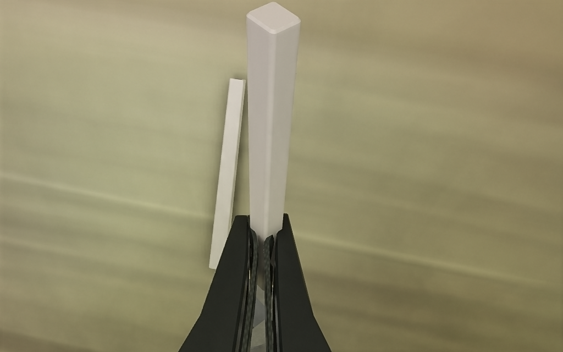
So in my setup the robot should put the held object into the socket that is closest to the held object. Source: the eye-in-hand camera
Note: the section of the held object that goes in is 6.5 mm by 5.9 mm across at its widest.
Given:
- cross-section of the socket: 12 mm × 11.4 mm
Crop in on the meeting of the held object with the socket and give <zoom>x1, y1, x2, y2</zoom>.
<zoom>180, 132, 400, 352</zoom>
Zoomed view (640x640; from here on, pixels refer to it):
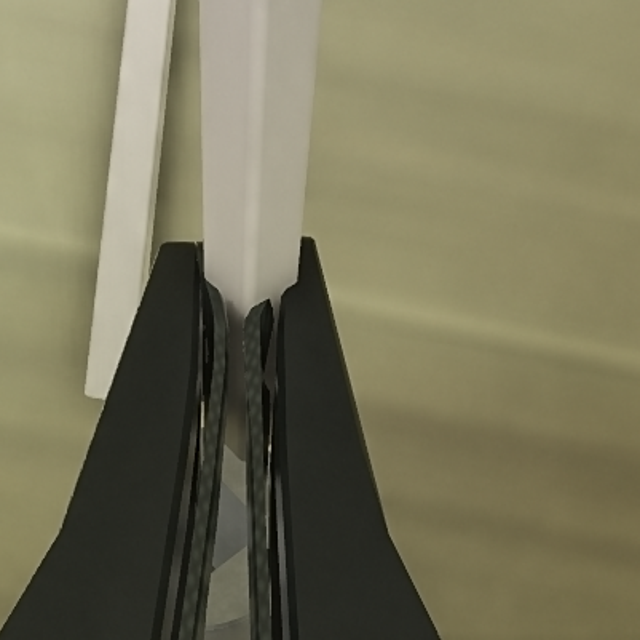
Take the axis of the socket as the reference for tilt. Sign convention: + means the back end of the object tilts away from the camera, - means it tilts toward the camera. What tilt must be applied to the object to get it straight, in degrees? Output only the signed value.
+3
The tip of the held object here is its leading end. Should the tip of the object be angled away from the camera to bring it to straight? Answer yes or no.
no
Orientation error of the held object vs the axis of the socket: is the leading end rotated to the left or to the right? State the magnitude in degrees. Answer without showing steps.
0°
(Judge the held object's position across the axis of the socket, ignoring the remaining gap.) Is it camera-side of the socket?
Yes.
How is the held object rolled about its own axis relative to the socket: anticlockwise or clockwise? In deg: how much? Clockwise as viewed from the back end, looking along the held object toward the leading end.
0°
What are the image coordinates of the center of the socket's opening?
(196, 521)
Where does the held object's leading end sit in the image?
(245, 428)
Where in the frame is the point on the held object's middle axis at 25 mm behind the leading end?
(250, 281)
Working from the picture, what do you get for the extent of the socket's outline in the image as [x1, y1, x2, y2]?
[125, 459, 268, 588]
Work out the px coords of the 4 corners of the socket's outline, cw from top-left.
(125, 514), (202, 459), (268, 529), (190, 588)
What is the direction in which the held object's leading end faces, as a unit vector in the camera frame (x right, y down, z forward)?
[-0.04, 0.66, 0.75]
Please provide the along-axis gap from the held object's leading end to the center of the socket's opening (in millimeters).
28.8
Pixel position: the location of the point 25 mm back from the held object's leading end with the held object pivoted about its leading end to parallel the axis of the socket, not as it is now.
(252, 268)
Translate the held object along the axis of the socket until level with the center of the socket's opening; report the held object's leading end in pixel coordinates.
(238, 571)
